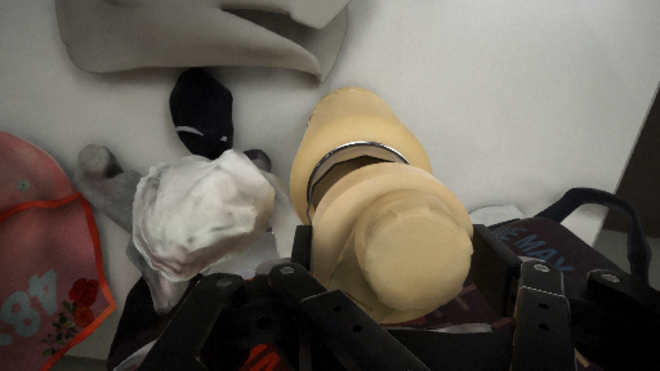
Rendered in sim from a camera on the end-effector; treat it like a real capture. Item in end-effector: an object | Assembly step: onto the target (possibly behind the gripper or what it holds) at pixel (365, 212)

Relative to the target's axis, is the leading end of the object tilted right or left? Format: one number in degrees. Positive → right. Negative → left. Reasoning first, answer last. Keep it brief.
Leading end at [384, 234]
30 mm back along its center line: [398, 265]
If it were straight, that would be at [393, 268]
The difference has a component of 5.9 px right
At about 2.56 px/mm, that's 5.9 / 2.56 = 2.3 mm
Its back end leans asin(2.3 / 30) = 4° that way, so its leading end points left
=> -4
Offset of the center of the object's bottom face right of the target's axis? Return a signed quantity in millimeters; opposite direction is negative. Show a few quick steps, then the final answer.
Leading end at [384, 234], target at [365, 212]
Gap along the axis ≈ 26.2 mm
Pushed straight on, it lands at [379, 212]
Its miss has a component of 13.3 px right
Scale that way ≈ 1.88 px/mm
Offset = 13.3 / 1.88 = 7.1 mm
=> 7.1
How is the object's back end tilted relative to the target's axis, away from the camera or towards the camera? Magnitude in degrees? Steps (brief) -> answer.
Leading end at [384, 234]
30 mm back along its center line: [398, 265]
If it were straight, that would be at [393, 268]
The difference has a component of 1.3 px towards the camera
At about 2.21 px/mm, that's 1.3 / 2.21 = 0.6 mm
Its back end leans asin(0.6 / 30) = 1° that way, so its leading end points away from the camera
=> 1° towards
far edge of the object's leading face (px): [397, 296]
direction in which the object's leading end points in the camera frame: [-0.05, -0.29, 0.95]
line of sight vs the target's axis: 24°
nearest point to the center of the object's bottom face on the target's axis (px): [369, 234]
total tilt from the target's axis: 5°
